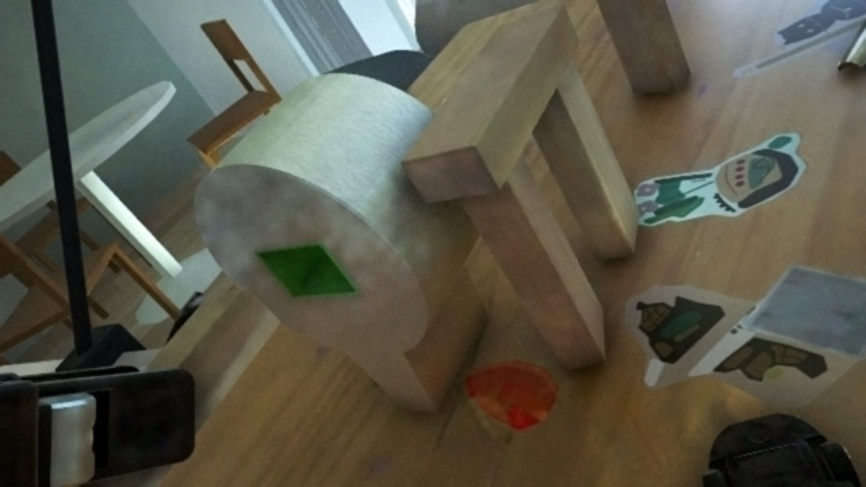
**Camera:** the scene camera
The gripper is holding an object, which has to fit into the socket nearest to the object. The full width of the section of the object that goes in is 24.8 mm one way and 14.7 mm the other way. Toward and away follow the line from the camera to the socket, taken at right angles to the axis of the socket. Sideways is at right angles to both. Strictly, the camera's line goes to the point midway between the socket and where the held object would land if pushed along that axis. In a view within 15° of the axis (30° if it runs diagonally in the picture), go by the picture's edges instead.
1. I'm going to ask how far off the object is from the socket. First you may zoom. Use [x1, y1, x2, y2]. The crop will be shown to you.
[10, 37, 460, 487]
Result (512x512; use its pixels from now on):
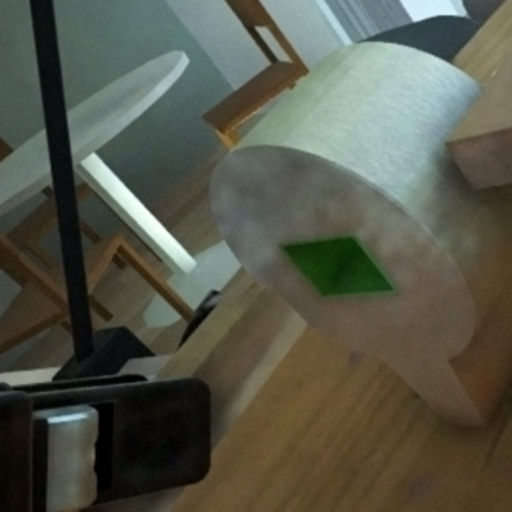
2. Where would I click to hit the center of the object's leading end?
(265, 310)
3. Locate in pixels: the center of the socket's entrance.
(337, 268)
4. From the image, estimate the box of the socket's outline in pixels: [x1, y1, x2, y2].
[282, 236, 394, 295]
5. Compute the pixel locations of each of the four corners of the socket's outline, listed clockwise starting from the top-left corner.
(282, 246), (352, 236), (394, 290), (323, 295)
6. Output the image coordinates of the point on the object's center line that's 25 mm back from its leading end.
(201, 389)
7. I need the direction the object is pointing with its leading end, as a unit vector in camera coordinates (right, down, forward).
[0.42, -0.68, 0.60]
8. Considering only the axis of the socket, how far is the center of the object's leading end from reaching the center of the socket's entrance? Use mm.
20 mm
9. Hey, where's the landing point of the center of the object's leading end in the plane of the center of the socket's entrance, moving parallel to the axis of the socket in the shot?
(309, 255)
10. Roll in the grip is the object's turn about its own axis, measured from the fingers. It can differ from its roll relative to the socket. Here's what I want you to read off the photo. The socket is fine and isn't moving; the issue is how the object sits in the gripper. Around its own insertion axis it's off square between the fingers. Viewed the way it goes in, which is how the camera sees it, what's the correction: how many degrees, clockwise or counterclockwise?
8 degrees clockwise
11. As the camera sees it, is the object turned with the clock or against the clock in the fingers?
against
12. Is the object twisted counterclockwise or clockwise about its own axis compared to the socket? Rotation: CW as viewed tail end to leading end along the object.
counterclockwise
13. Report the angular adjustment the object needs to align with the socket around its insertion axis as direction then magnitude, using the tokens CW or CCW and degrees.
CW 8
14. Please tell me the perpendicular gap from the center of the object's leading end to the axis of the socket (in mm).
9 mm
